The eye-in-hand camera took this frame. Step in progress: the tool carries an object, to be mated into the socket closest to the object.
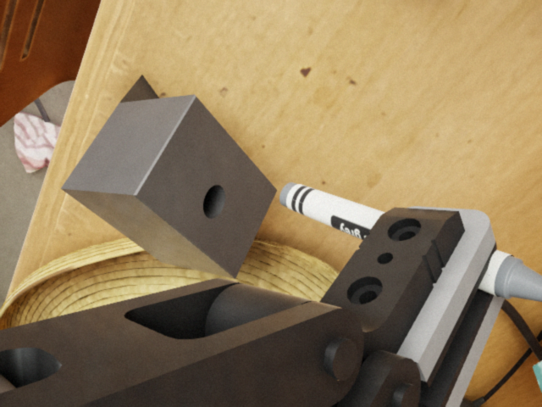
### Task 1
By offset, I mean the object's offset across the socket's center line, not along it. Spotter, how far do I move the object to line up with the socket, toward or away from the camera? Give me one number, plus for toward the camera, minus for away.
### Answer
+5.3 mm
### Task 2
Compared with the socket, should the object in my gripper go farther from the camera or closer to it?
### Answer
It should go closer to the camera.
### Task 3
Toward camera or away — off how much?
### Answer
5.3 mm away from the camera.
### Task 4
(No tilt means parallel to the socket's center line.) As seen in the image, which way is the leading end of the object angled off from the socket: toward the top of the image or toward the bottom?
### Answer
top
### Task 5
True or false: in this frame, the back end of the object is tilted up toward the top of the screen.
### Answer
False
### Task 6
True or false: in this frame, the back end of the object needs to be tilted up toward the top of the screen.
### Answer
True
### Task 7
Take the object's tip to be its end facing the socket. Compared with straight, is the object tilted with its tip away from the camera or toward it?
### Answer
It's tilted with its tip away from the camera.
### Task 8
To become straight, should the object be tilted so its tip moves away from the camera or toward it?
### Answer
It should be tilted so its tip moves toward the camera.
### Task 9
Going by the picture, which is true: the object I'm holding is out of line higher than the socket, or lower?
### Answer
higher
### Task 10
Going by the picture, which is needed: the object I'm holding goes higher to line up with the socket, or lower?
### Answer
lower
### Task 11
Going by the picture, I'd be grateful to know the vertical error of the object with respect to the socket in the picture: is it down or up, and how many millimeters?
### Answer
Up, 4.5 mm
